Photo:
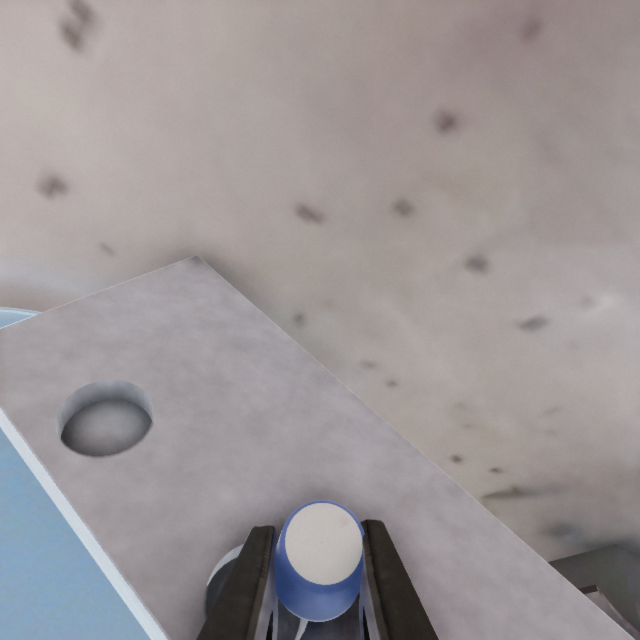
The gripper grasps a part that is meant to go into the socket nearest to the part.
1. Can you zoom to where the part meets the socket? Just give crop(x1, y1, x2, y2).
crop(150, 270, 520, 640)
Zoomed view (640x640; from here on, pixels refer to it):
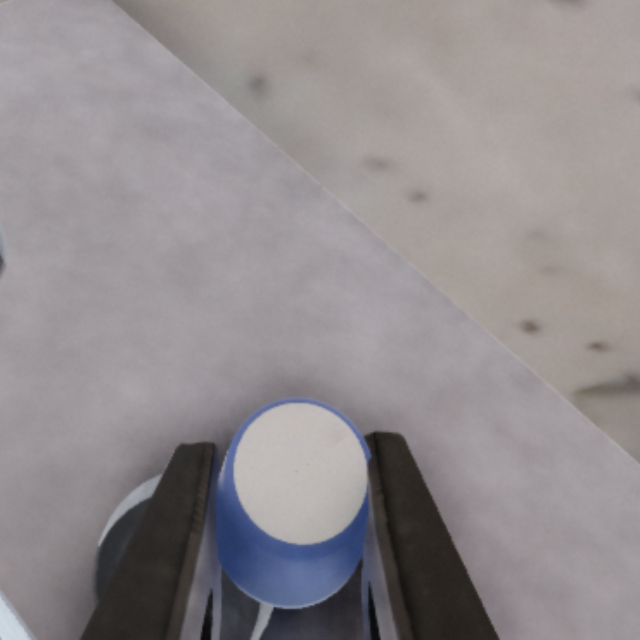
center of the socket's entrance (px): (188, 567)
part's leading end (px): (288, 516)
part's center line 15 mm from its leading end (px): (300, 470)
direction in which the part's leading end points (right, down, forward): [-0.09, 0.72, 0.69]
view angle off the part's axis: 18°
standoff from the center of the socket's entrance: 9 mm
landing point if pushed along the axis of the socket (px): (270, 537)
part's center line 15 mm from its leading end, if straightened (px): (323, 474)
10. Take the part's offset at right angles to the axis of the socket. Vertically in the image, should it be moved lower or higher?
Lower
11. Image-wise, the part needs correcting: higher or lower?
Lower
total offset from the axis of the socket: 11 mm
